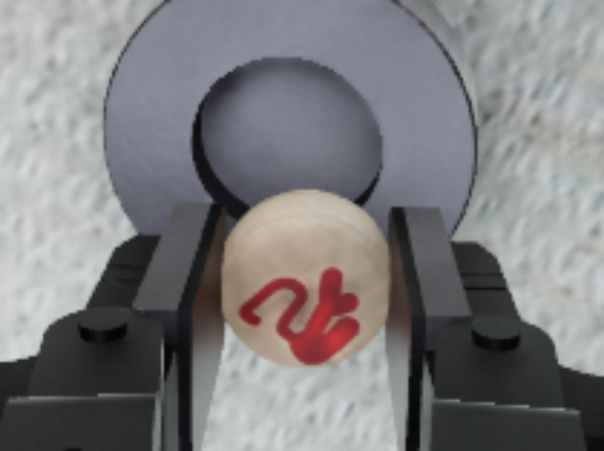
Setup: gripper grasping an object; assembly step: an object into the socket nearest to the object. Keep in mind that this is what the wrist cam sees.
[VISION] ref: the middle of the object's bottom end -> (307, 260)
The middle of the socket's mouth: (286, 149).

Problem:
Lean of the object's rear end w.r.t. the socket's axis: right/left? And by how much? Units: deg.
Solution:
7 degrees right
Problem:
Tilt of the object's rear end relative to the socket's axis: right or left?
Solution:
Right
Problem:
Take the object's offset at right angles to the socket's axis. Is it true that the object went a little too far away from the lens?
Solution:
Yes
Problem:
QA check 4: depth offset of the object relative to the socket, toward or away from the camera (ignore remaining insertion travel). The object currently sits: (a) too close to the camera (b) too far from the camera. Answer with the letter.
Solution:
b
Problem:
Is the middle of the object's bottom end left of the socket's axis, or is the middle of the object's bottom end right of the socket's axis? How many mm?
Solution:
8.4 mm right
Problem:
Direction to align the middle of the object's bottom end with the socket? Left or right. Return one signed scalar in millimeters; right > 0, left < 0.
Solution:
-8.4
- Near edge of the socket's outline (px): (315, 62)
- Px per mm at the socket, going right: 6.7
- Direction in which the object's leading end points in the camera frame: [0.00, -0.33, 0.94]
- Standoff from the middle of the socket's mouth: 7.4 mm
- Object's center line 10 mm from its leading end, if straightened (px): (297, 294)
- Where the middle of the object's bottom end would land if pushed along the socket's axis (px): (314, 237)
